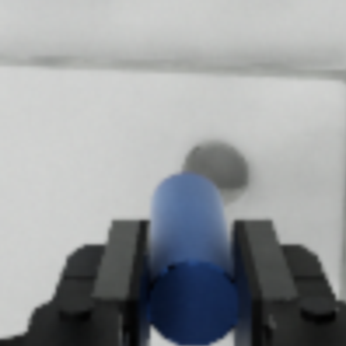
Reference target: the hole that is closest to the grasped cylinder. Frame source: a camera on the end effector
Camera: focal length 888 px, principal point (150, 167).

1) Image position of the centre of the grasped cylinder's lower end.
(186, 206)
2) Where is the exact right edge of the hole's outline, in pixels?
(249, 176)
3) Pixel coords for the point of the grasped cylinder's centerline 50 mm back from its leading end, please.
(189, 305)
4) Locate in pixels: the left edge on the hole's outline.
(182, 171)
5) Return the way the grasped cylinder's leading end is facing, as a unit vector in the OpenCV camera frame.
[0.03, -0.29, 0.96]
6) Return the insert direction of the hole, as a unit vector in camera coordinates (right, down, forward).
[0.29, -0.27, 0.92]
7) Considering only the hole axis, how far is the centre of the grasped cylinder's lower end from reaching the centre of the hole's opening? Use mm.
27 mm
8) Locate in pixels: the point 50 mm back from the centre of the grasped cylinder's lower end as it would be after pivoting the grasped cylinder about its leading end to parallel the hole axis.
(112, 296)
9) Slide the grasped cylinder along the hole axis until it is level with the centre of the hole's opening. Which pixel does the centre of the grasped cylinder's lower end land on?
(213, 173)
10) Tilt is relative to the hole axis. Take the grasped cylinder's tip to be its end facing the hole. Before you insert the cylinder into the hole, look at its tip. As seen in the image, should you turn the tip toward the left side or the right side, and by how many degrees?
The right side, 15 degrees
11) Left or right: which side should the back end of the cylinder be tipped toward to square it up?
Left
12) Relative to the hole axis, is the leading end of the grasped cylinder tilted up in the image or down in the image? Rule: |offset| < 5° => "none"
none
